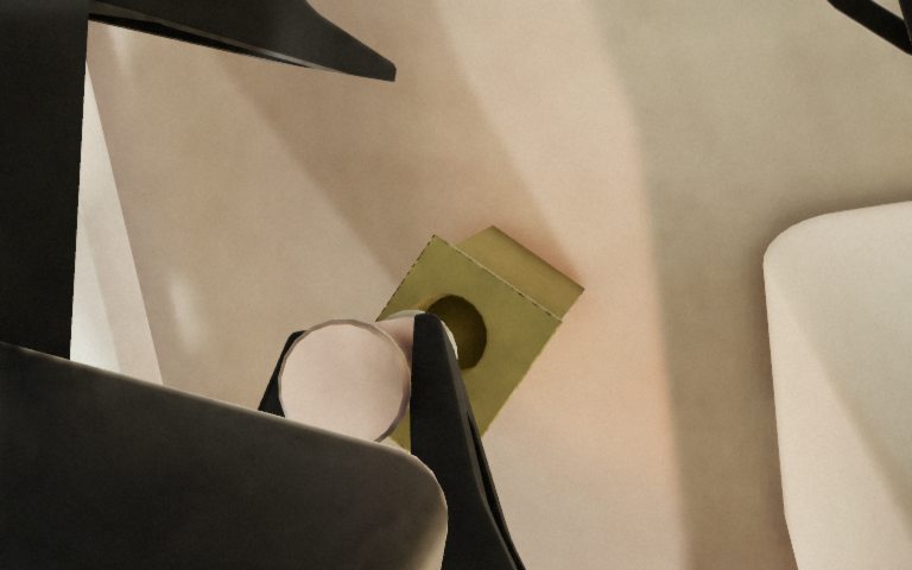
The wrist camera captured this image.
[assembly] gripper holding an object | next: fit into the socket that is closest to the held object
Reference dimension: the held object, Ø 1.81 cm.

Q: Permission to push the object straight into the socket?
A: No. Shift the object 2.0 mm right and 2.5 mm up in the image. Then slide it straight in.
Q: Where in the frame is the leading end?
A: [412, 355]
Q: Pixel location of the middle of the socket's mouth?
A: [443, 336]
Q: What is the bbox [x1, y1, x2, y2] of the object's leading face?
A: [368, 310, 457, 401]
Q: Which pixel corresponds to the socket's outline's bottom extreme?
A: [443, 379]
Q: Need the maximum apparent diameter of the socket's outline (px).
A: 87 px
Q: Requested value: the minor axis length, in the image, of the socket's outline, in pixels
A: 84 px
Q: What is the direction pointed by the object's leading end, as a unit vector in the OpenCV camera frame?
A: [0.13, 0.01, 0.99]
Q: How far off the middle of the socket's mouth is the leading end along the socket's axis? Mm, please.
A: Hard to tell when looking along the axis: about 21 to 41 mm. A look from the side would settle it.
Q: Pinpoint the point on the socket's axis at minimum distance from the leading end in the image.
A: [422, 342]
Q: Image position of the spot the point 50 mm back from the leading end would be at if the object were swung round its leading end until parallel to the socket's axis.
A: [349, 379]
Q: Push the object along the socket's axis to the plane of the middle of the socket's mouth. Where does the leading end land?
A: [435, 347]
